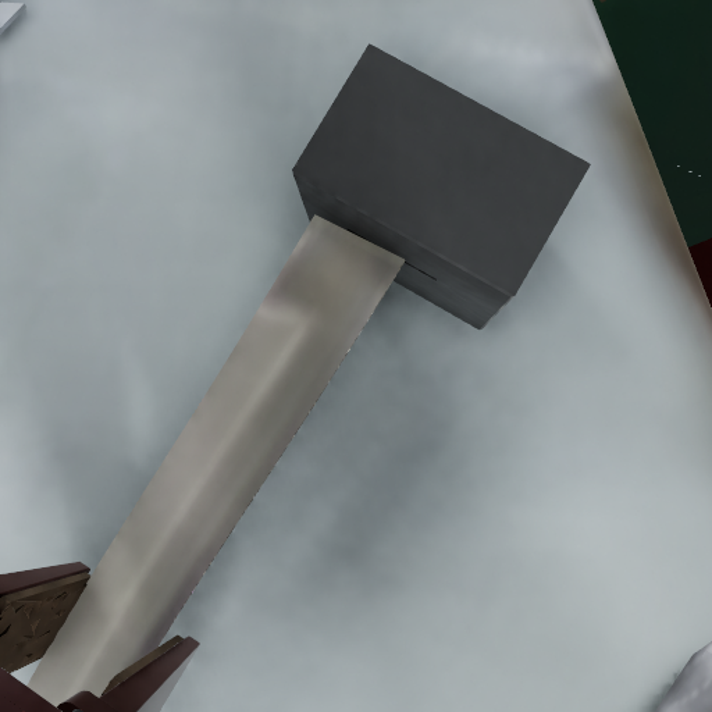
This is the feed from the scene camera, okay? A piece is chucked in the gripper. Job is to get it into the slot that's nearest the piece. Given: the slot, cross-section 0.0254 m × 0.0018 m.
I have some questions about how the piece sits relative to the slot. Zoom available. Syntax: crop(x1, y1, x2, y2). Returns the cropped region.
crop(100, 190, 500, 590)
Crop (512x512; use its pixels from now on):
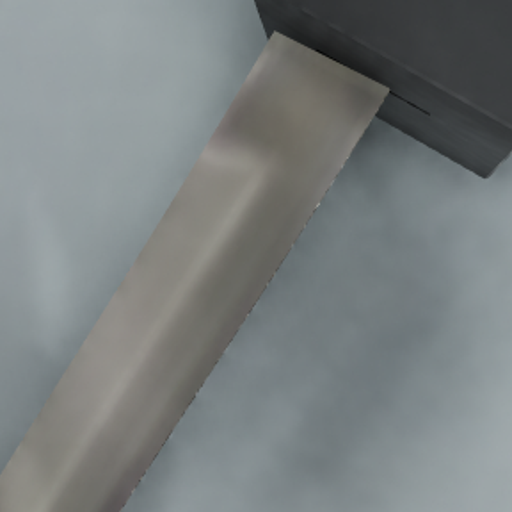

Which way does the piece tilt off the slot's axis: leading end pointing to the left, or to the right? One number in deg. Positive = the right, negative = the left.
0.3

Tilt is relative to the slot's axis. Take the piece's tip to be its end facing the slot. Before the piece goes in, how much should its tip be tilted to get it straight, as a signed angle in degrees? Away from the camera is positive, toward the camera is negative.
+2.0°

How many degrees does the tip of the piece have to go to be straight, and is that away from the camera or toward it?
2.0°, away from the camera

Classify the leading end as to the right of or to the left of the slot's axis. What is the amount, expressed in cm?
0.87 cm left

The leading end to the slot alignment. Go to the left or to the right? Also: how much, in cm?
0.87 cm right

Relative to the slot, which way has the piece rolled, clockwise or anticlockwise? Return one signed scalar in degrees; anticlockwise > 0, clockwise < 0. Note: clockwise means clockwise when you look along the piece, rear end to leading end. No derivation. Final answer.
4.2
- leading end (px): (333, 57)
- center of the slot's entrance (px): (372, 81)
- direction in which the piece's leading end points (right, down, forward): [0.51, -0.86, 0.03]
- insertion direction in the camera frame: [0.51, -0.86, 0.07]
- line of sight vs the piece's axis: 80.2 degrees
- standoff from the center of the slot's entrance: 0.03 cm
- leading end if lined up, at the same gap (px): (371, 83)
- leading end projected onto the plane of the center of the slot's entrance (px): (334, 56)
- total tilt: 2.0 degrees
